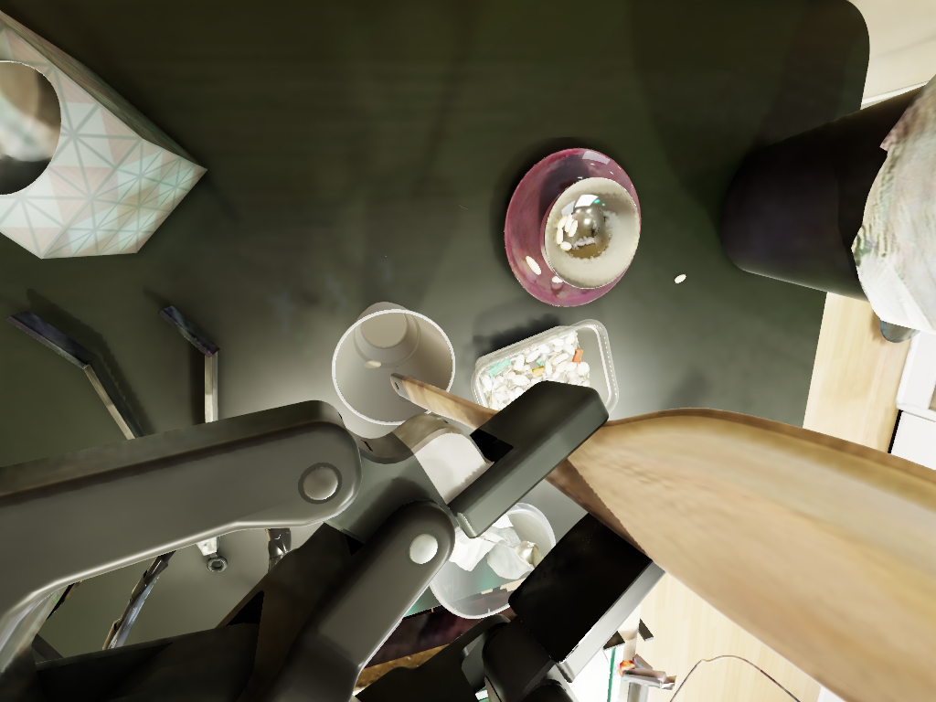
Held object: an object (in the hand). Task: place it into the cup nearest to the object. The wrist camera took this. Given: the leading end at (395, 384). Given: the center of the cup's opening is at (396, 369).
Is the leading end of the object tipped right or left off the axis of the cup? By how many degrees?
left, 11°
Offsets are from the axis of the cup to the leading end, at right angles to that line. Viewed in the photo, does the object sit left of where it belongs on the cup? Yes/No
Yes
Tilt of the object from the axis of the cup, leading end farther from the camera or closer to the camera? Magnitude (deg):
farther, 12°
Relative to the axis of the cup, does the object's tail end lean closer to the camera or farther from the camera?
closer
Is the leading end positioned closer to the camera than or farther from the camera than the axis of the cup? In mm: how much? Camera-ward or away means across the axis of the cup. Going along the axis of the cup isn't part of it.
farther, 4.3 mm
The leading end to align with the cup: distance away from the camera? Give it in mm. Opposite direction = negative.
-4.3
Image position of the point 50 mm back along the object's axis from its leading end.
(413, 392)
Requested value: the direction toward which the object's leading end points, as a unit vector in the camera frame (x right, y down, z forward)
[-0.39, -0.03, 0.92]
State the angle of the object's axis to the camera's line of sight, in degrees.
14°
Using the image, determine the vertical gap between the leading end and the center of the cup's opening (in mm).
19.8 mm
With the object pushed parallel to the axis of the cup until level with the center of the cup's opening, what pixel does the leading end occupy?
(393, 375)
